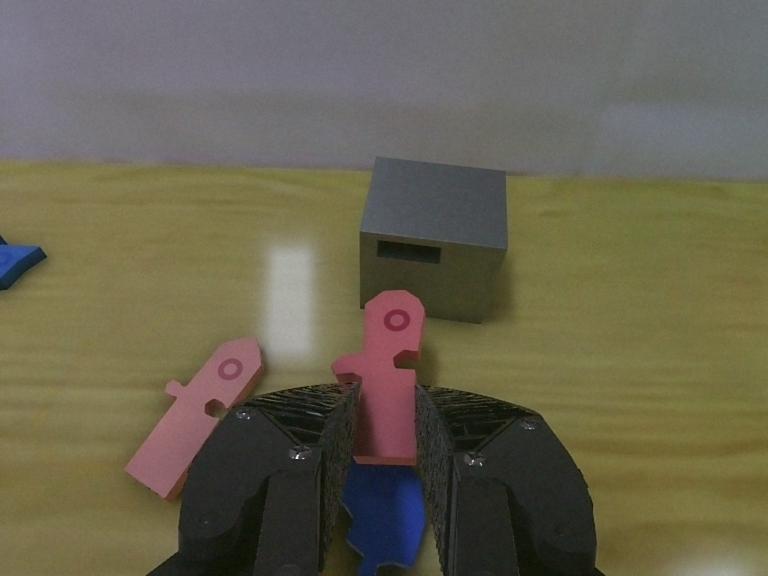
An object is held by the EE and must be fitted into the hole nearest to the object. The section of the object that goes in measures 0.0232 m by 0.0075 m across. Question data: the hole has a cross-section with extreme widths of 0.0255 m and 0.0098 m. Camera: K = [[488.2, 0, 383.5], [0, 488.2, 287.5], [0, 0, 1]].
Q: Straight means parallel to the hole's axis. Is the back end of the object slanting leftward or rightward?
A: It slants rightward.

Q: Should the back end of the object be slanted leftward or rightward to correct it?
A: It should be slanted leftward.

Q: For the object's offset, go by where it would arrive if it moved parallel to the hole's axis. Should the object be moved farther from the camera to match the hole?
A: No

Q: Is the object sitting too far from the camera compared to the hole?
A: Yes
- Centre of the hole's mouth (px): (408, 252)
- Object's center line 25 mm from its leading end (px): (392, 349)
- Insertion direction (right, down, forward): [0.13, -0.78, 0.61]
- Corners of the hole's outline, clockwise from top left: (377, 239), (442, 247), (439, 264), (376, 256)

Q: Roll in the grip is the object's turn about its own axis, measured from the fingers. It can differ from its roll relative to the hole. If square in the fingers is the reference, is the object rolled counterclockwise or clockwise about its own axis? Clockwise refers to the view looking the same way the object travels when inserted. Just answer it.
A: Counterclockwise
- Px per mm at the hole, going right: 2.5
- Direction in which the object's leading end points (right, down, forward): [0.07, -0.79, 0.60]
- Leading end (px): (396, 295)
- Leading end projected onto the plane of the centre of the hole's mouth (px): (399, 269)

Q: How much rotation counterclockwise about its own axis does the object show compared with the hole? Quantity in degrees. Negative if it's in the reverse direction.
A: 9.1

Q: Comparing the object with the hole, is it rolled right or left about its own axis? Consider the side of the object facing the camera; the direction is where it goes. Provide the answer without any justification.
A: Left
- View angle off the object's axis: 53.5°
